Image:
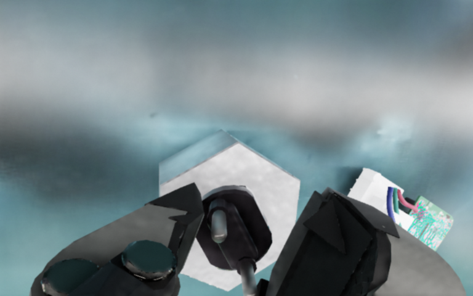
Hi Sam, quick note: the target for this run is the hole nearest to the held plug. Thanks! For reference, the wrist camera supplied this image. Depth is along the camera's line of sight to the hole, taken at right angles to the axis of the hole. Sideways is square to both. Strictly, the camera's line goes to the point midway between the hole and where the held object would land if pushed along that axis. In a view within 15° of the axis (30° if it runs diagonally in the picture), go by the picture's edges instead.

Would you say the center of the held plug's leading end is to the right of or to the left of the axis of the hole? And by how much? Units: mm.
Left, 0.9 mm
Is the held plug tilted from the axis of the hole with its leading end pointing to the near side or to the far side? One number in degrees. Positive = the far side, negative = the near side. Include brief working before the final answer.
Leading end at (231, 223)
20 mm back along its center line: (234, 252)
If it were straight, that would be at (248, 256)
The difference has a component of 9.7 px to the near side
At about 2.9 px/mm, that's 9.7 / 2.9 = 3.3 mm
Its rear end leans asin(3.3 / 20) = 9° that way, so its leading end points to the far side
Final answer: 9
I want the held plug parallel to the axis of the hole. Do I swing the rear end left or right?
Right
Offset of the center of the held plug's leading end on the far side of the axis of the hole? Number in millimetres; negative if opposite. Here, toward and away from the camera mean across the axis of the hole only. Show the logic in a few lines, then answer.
Leading end at (231, 223), hole at (233, 221)
Gap along the axis ≈ 20.0 mm
Pushed straight in, it lands at (219, 201)
Its miss has a component of 24.9 px to the near side
Scale that way ≈ 2.06 px/mm
Offset = 24.9 / 2.06 = 12.1 mm
Final answer: -12.1
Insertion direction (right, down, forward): [-0.27, -0.22, 0.94]
